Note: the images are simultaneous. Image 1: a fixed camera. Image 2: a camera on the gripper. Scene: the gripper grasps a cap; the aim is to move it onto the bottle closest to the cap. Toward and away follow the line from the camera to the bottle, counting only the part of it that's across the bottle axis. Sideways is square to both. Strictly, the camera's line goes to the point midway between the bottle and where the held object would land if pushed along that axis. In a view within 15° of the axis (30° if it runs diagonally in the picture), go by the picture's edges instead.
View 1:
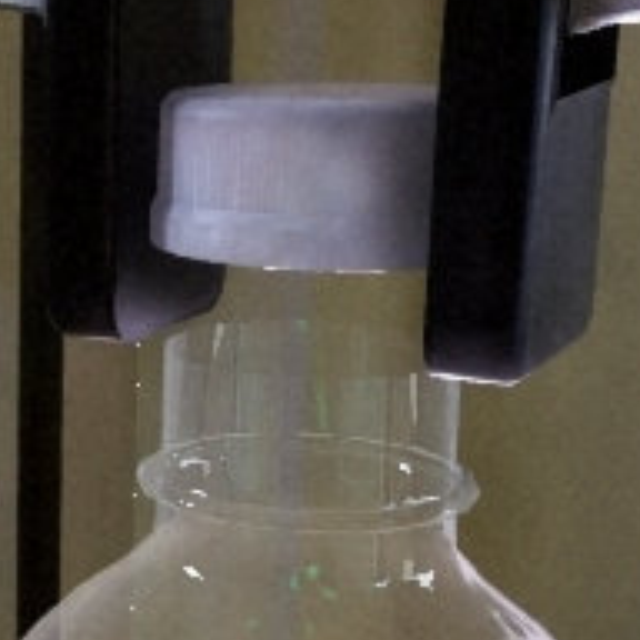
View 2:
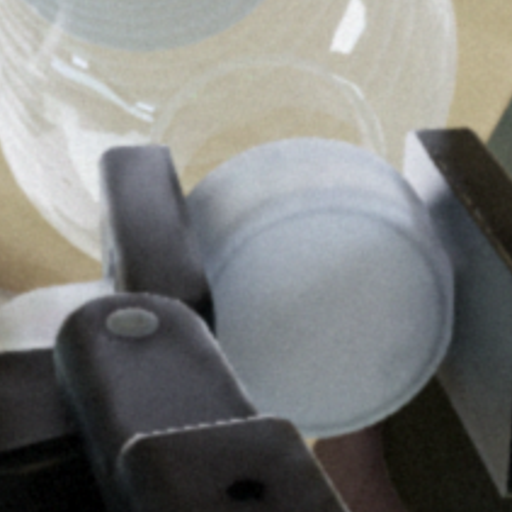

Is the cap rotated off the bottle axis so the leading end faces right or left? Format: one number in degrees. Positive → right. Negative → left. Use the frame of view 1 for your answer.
0
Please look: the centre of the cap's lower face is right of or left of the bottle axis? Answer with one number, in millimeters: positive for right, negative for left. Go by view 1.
0.8
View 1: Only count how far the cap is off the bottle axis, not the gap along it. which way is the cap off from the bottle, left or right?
right
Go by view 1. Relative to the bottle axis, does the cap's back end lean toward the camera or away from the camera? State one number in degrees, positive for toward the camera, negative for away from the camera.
0
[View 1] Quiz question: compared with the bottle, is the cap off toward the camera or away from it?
Away from it
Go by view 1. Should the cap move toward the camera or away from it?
toward
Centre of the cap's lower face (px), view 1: (326, 244)
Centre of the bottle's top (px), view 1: (305, 465)
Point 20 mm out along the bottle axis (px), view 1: (317, 221)
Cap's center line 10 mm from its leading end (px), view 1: (332, 118)
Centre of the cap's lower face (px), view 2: (296, 266)
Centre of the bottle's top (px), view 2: (266, 174)
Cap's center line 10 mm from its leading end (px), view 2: (316, 312)
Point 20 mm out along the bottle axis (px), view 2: (300, 254)
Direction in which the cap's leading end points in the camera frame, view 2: [-0.10, -0.37, 0.92]
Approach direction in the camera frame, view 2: [-0.10, -0.37, 0.92]
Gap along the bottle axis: 17.9 mm
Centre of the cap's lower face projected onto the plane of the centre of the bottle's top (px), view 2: (266, 193)
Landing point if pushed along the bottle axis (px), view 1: (315, 458)
